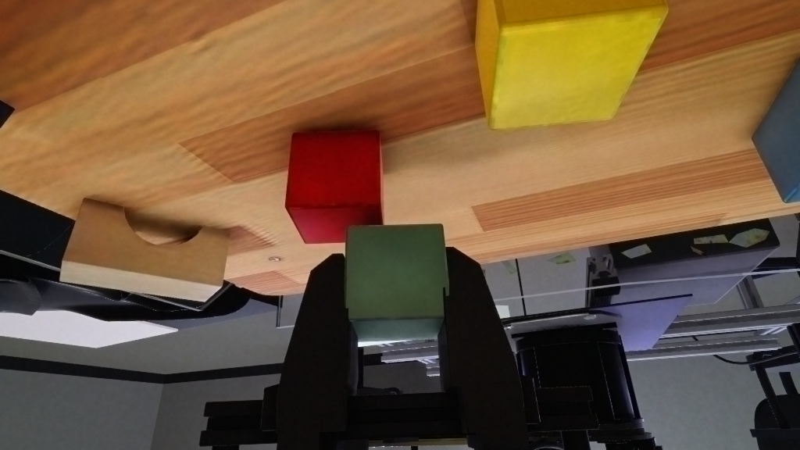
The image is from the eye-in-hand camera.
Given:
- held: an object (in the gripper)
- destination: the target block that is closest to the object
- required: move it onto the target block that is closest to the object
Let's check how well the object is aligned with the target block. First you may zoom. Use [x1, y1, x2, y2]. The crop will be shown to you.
[260, 80, 600, 420]
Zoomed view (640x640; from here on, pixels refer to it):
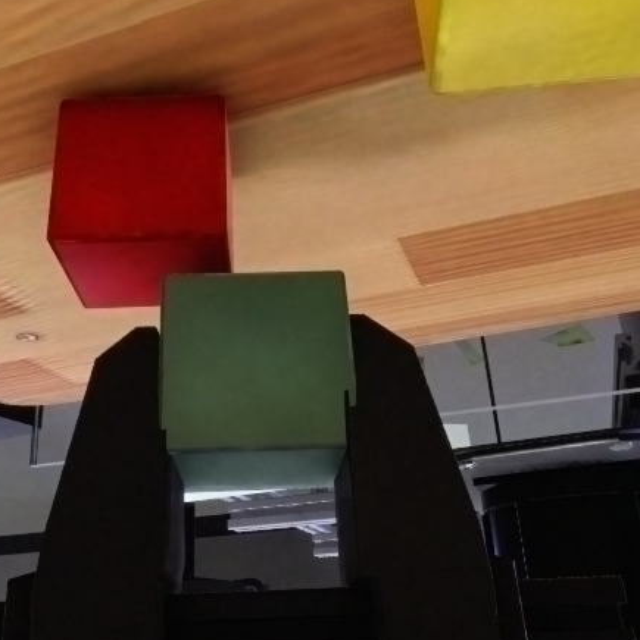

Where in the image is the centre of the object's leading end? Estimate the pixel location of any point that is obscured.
[252, 308]

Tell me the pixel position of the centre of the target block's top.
[148, 276]

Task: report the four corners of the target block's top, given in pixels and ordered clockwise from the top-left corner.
[43, 240], [227, 234], [234, 306], [82, 311]

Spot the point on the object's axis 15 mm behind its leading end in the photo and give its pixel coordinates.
[255, 391]

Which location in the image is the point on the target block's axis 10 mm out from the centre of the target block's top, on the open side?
[146, 328]

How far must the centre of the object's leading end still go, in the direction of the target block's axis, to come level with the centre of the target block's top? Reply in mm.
8.0 mm

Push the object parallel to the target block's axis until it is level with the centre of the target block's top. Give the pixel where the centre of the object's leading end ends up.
[251, 267]

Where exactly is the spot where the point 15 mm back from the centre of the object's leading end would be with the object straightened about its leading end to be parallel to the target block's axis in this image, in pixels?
[254, 391]

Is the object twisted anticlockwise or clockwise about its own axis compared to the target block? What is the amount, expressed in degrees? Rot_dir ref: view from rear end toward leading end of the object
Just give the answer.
2 degrees clockwise

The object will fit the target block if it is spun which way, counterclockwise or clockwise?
counterclockwise

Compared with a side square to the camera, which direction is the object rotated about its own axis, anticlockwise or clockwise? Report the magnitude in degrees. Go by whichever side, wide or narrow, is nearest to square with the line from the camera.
1 degree clockwise

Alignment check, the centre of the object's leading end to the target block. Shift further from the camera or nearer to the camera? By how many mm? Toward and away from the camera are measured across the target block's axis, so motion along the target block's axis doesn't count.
4.0 mm further

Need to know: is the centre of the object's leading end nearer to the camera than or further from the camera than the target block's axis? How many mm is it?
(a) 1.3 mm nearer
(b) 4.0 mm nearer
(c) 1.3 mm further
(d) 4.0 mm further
b

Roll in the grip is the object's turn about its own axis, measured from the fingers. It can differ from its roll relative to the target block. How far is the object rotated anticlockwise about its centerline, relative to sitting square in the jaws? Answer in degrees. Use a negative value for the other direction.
-1

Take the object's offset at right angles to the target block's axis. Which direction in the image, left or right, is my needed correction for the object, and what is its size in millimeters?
Left, 18.5 mm

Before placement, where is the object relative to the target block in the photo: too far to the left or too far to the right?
It's too far to the right.

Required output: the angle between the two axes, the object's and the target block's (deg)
1
